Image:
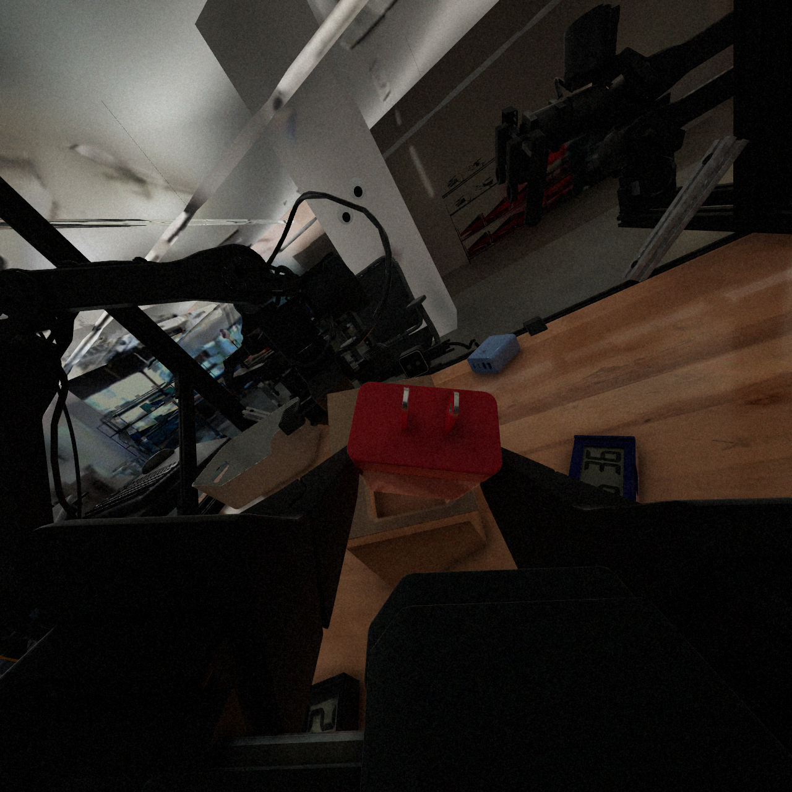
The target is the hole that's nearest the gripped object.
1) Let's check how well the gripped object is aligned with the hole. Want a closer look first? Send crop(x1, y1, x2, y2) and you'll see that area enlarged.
crop(300, 310, 570, 580)
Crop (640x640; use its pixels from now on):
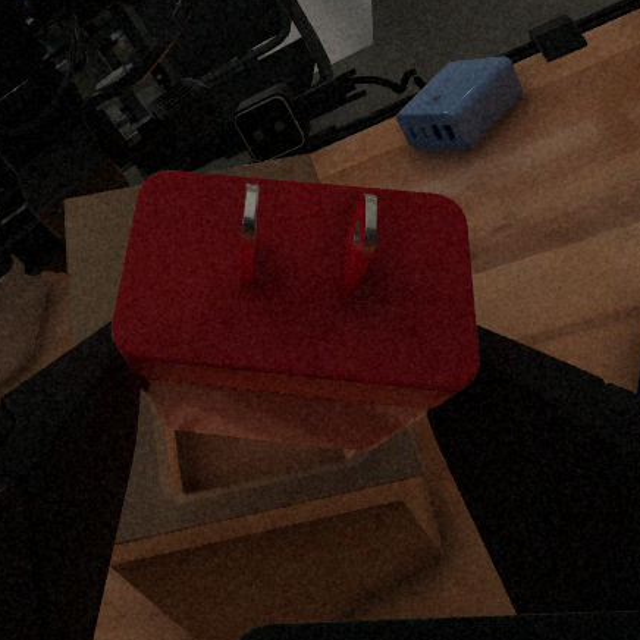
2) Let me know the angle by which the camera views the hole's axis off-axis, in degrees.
16
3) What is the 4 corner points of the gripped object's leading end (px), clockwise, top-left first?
(174, 299), (381, 320), (383, 454), (154, 428)
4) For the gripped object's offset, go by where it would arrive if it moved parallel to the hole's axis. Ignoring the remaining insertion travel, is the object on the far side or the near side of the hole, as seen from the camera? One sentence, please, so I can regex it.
It is on the near side.
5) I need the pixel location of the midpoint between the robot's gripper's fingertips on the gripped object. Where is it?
(275, 344)
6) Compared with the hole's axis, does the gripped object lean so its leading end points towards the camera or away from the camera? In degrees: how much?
6° away
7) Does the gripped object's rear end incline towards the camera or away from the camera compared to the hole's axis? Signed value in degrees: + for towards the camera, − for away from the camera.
+6
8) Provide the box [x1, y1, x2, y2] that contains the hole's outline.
[158, 346, 361, 497]
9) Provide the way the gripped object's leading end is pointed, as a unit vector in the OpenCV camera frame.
[0.01, 0.48, 0.88]
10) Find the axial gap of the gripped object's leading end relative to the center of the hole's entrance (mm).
35.0
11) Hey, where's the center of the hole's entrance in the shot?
(256, 417)
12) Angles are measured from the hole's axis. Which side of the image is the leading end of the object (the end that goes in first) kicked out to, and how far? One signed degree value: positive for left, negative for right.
3°
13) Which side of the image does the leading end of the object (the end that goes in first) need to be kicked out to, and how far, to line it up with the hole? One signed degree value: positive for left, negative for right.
-3°
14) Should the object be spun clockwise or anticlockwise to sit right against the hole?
anticlockwise
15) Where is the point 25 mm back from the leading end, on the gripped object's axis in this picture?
(280, 337)
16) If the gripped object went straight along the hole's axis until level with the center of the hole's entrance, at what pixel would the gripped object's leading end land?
(272, 420)
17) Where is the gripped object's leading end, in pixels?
(272, 372)
